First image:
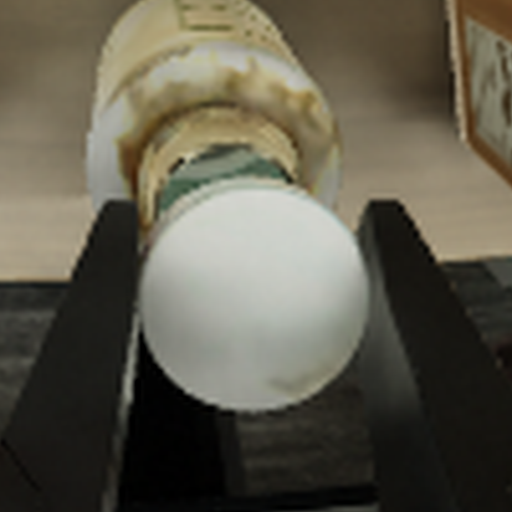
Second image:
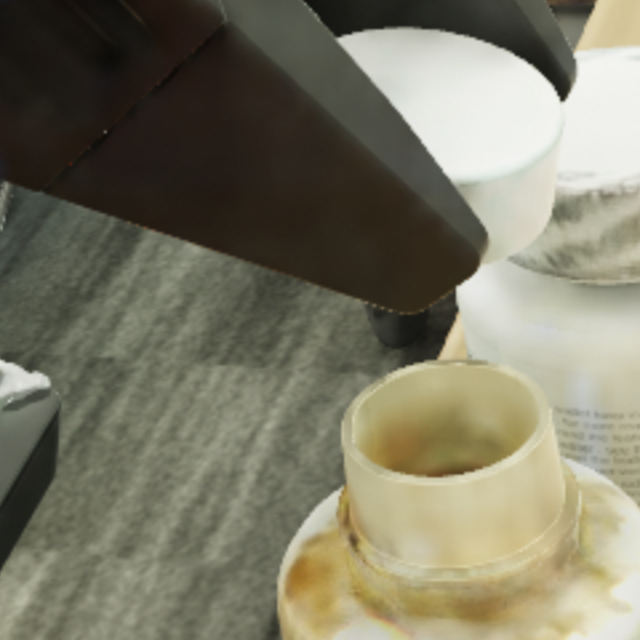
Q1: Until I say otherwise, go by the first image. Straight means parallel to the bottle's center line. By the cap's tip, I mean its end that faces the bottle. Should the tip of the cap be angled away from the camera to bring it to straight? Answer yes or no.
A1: no
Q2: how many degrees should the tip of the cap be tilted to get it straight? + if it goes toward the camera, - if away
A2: +14.3°
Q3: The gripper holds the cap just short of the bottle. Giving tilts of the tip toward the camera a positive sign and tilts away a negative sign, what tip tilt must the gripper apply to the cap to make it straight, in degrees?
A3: +14.3°
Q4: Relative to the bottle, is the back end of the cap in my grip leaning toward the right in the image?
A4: Yes
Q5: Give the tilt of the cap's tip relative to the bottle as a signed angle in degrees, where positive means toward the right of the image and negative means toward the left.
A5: -3.2°
